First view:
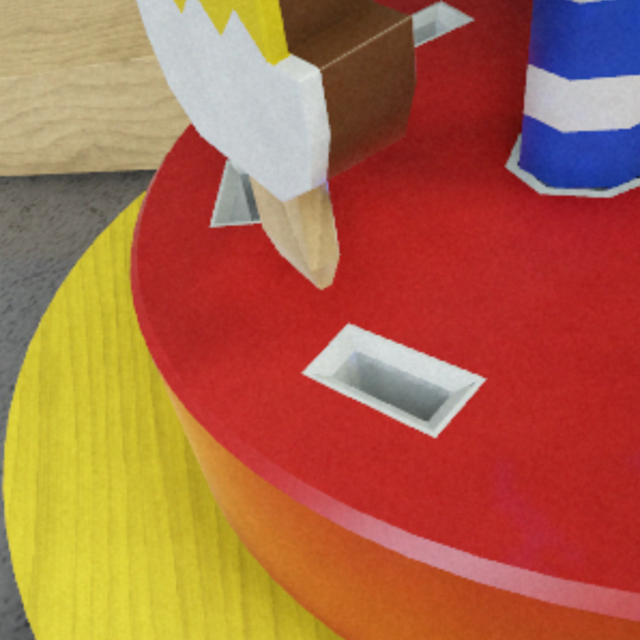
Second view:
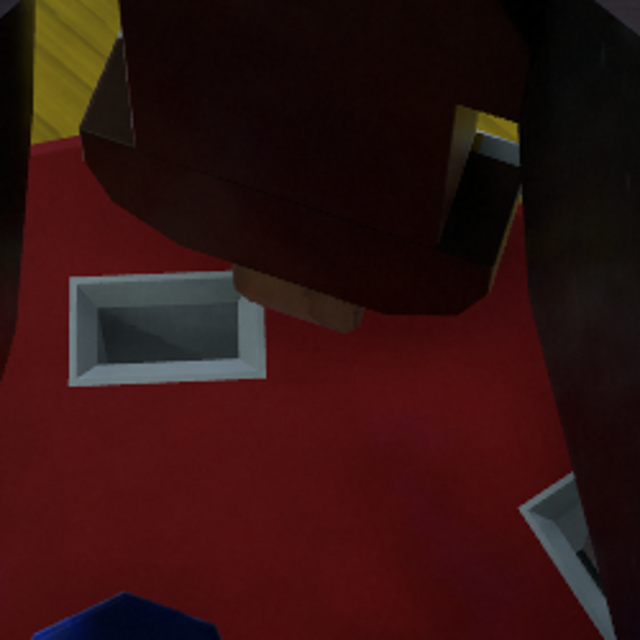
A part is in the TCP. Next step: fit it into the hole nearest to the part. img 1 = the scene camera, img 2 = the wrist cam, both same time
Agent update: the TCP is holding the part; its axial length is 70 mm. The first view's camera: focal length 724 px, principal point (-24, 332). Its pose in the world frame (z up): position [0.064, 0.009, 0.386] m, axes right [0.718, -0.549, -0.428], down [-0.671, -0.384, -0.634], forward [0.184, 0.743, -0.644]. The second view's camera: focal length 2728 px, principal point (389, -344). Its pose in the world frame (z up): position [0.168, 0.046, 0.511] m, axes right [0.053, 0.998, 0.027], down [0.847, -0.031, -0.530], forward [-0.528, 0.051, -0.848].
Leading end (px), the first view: (305, 268)
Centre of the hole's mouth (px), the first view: (388, 376)
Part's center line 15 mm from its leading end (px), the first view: (280, 153)
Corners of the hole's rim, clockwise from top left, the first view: (351, 333), (467, 381), (430, 424), (317, 371)
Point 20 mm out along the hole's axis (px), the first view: (373, 232)
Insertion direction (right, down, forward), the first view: [0.43, 0.63, 0.64]
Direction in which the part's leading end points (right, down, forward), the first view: [0.44, 0.63, 0.64]
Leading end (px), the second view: (301, 309)
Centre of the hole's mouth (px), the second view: (167, 327)
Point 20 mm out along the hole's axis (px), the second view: (154, 229)
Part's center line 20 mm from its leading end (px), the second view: (303, 201)
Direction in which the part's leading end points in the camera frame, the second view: [-0.04, 0.54, 0.84]
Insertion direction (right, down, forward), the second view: [-0.03, 0.53, 0.85]
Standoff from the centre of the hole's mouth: 9 mm
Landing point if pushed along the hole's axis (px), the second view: (301, 351)
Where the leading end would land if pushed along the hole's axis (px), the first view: (316, 325)

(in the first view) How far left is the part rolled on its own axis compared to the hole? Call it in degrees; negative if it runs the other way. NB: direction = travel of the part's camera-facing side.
+21

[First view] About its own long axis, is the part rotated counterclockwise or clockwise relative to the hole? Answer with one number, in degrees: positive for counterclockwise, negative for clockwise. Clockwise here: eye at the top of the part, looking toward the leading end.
-21

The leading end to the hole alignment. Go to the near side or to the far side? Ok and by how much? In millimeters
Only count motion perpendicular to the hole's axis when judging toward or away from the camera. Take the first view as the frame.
8 mm to the near side

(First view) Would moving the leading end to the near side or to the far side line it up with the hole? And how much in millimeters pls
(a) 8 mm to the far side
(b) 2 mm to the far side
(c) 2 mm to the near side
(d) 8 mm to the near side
d

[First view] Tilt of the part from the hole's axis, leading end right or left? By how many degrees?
1 deg right

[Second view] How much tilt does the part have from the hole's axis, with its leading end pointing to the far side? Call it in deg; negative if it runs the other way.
-1

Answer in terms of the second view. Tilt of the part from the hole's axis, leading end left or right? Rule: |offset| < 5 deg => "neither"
neither

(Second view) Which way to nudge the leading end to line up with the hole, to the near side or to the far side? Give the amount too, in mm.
3 mm to the far side

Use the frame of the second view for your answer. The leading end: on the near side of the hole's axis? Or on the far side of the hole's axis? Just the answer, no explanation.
Near side
